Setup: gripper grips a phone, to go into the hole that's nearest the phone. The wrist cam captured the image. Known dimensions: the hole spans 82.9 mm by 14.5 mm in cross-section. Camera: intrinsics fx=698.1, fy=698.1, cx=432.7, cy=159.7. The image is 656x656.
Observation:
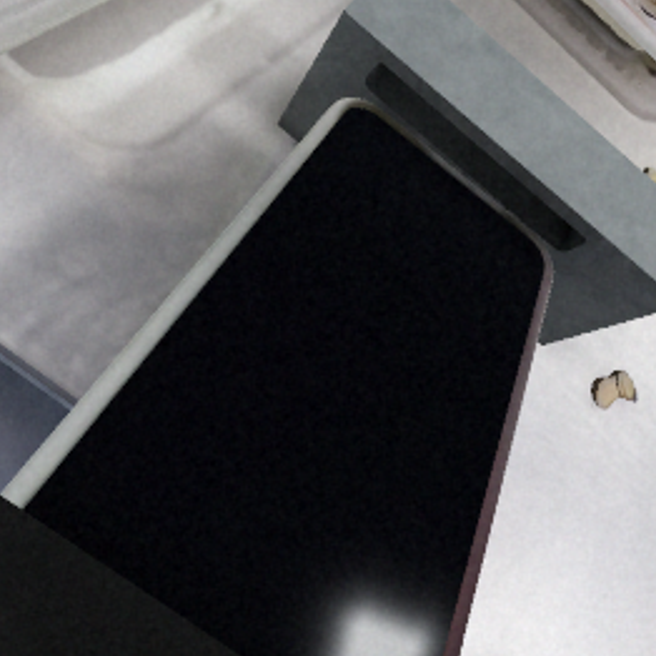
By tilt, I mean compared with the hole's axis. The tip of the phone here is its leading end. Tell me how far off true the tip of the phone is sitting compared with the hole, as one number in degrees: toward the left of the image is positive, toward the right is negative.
6°
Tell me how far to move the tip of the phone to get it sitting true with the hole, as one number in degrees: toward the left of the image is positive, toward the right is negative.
-6°
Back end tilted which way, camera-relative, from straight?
Toward the camera.
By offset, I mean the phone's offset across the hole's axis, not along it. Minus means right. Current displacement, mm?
3 mm
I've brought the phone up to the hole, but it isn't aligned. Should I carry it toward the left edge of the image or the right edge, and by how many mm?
The right edge, 3 mm
